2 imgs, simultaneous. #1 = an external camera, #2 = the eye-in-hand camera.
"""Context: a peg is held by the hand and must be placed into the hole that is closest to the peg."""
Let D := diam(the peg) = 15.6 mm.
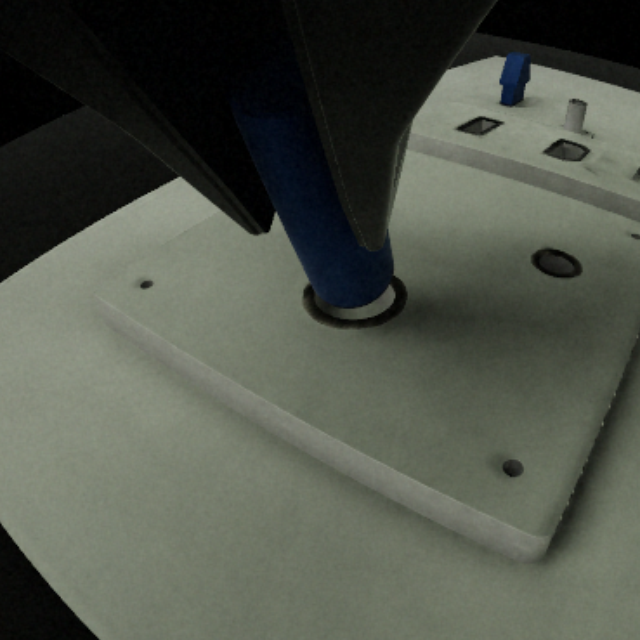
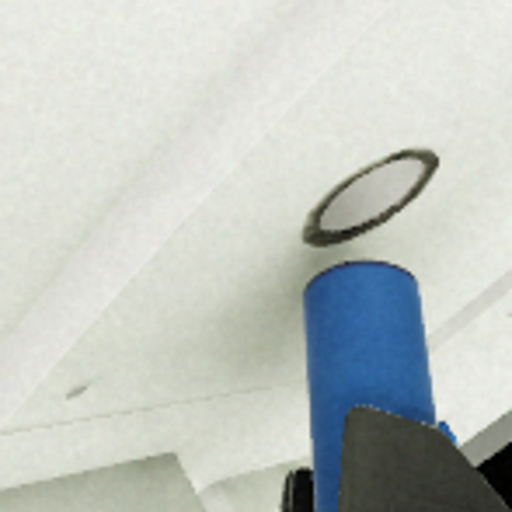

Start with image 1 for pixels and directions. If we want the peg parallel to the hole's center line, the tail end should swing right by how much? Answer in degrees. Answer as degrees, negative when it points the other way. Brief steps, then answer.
Leading end at (352, 270)
30 mm back along its center line: (320, 169)
If it were straight, that would be at (351, 112)
The difference has a component of 28.3 px left
At about 6.83 px/mm, that's 28.3 / 6.83 = 4.1 mm
Its tail end leans asin(4.1 / 30) = 8° that way, so its leading end points right
=> 8
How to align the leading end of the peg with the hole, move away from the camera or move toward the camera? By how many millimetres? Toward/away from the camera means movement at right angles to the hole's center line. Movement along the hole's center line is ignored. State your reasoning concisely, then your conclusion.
Image 1: leading end at (352, 270), hole at (354, 293)
Image 2: leading end at (360, 292), hole at (373, 198)
Let g be the gap along the axis, d the offset away from image 1's camera, and s the offset to the right in image 1
s ≈ -0.4 mm
In image 1 it looks 4.2 mm out along the axis: 0.81 g + 0.59 d = 4.2
In image 2 it looks -8.2 mm across the axis (right is positive): 0.89 d - 0.46 s = -8.2
Solving: g = 12.0 mm, d = -9.4 mm
=> away, 9.4 mm
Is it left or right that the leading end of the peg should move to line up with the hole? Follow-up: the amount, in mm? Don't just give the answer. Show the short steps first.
Leading end at (352, 270), hole at (354, 293)
Gap along the axis ≈ 12.2 mm
Pushed straight in, it lands at (353, 322)
Its miss has a component of 2.1 px left
Scale that way ≈ 4.88 px/mm
Offset = 2.1 / 4.88 = 0.4 mm
=> right, 0.4 mm
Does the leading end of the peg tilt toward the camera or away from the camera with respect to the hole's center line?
away
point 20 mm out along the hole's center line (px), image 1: (353, 209)
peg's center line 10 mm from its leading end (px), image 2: (366, 356)
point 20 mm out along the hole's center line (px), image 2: (448, 313)
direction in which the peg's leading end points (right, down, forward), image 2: [-0.08, -0.86, 0.50]
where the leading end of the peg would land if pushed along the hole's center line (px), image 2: (316, 220)
